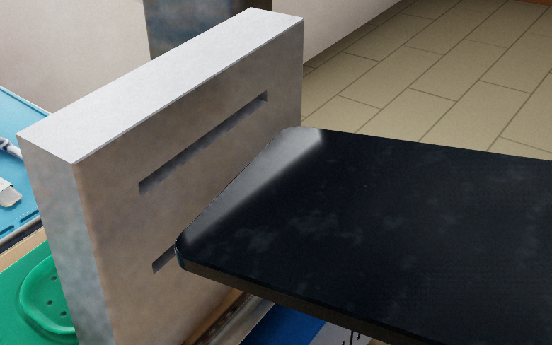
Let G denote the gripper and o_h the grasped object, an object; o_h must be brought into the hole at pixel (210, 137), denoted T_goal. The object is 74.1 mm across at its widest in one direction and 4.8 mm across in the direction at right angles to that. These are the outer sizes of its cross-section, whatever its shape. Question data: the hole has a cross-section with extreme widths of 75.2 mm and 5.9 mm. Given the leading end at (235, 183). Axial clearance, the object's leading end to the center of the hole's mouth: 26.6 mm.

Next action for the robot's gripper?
Tilt the object's tail end 10° down in the image, pivoting on its leading end. Move the object 11.2 mm up in the image and 17.2 mm away from the camera. Then guide it straight in.

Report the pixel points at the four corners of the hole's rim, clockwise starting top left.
(137, 183), (266, 89), (266, 101), (140, 197)

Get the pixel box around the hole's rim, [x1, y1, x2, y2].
[137, 89, 266, 197]

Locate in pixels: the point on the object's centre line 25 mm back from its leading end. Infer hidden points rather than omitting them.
(309, 199)

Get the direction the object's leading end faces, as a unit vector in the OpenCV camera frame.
[-0.80, -0.12, 0.59]

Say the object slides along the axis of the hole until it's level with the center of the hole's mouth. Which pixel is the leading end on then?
(173, 155)

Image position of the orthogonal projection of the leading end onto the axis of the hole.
(270, 161)

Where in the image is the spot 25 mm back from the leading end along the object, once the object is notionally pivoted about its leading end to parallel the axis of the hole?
(305, 214)
